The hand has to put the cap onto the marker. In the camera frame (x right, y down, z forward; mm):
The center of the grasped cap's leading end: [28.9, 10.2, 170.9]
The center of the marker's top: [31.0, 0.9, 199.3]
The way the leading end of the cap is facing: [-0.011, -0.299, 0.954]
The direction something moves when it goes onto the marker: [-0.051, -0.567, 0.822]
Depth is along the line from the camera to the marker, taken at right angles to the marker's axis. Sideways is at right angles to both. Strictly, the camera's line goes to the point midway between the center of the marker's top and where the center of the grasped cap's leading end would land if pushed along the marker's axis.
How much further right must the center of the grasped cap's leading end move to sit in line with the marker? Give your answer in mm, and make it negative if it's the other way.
1
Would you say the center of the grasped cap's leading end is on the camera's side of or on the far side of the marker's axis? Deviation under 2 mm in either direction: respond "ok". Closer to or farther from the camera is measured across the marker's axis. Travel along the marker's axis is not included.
camera's side
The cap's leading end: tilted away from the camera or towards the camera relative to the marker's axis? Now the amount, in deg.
17 deg away
